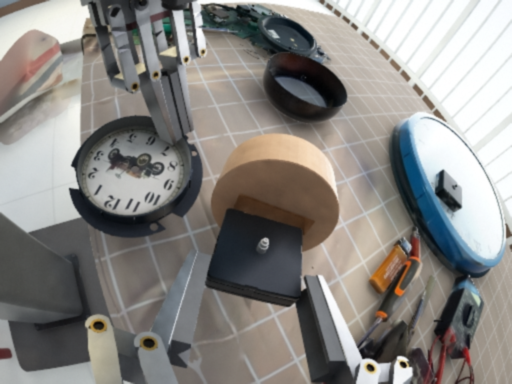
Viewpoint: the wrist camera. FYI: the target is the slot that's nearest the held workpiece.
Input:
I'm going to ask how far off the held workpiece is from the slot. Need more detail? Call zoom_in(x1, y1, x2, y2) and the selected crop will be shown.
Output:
zoom_in(150, 130, 350, 330)
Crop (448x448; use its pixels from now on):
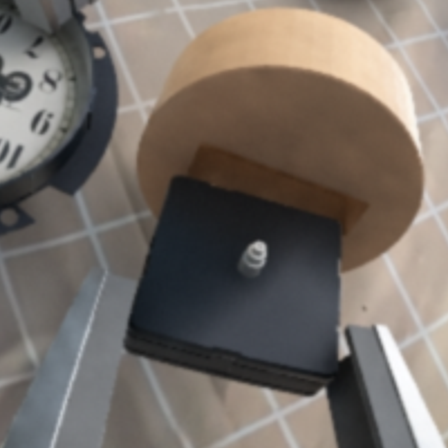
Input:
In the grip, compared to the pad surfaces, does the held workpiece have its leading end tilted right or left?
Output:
right
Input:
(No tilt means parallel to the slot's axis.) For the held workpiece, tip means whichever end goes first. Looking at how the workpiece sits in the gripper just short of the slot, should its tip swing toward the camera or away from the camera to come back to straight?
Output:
Its tip should swing 2° away from the camera.
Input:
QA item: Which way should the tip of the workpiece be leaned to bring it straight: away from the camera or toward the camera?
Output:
The tip should be leaned 2° away from the camera.
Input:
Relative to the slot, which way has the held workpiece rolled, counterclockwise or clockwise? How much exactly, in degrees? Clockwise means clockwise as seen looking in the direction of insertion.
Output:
4 deg counterclockwise
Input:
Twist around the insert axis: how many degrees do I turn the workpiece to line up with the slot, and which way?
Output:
4°, clockwise
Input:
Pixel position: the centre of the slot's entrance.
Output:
x=277, y=192
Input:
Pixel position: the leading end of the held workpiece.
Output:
x=253, y=210
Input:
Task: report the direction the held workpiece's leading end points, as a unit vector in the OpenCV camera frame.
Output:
[0.14, -0.65, 0.75]
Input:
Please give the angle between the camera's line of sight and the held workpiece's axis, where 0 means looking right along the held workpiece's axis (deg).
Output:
48
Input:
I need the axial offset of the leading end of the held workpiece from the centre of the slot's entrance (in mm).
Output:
6.9
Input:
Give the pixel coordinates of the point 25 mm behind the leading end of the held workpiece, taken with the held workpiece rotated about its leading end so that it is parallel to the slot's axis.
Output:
x=242, y=271
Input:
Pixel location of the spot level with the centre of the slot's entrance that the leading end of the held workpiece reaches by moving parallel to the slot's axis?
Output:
x=256, y=195
